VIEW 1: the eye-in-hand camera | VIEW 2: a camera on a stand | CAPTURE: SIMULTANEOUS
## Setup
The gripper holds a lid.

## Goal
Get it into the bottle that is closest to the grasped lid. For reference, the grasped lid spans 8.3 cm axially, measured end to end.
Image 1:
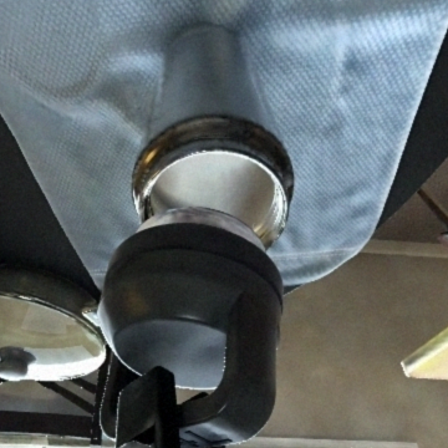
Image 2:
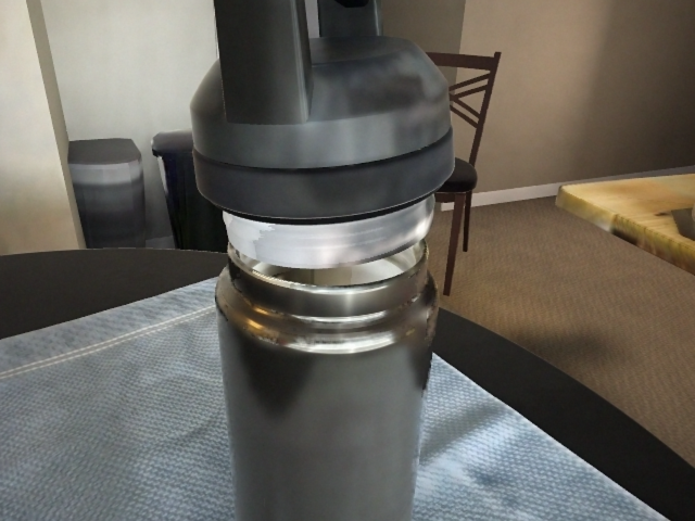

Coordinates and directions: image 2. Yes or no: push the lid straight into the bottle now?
No. Tilt the lid's rear end 5.9° right and 2.5° away from the camera, pivoting on its leading end. Shift the lid 16.6 mm away from the camera. Then push it straight in.
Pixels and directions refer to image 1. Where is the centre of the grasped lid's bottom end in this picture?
(197, 262)
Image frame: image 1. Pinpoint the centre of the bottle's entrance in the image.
(212, 220)
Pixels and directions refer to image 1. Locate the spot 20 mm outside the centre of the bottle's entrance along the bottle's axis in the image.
(214, 248)
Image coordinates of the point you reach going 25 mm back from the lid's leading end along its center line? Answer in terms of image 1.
(191, 302)
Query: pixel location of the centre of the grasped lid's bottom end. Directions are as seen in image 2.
(330, 218)
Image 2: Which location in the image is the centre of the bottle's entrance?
(328, 239)
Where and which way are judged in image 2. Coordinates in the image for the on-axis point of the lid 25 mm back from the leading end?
(323, 144)
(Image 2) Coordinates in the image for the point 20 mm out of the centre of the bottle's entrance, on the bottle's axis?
(329, 188)
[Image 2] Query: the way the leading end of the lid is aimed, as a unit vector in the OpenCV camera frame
[0.06, 0.87, 0.48]
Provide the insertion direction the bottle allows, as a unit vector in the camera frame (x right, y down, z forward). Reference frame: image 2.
[-0.04, 0.90, 0.44]
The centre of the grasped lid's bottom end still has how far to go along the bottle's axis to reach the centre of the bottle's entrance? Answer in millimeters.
15.0 mm
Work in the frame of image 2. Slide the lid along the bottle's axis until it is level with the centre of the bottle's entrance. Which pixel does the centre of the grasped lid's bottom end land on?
(329, 259)
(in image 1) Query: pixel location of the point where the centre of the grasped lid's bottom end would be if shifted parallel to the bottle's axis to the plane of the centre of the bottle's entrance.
(197, 242)
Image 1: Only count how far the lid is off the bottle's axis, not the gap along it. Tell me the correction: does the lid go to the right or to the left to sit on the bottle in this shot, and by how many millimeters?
To the right, 8.1 millimeters
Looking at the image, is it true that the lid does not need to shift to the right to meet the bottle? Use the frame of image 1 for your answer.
No
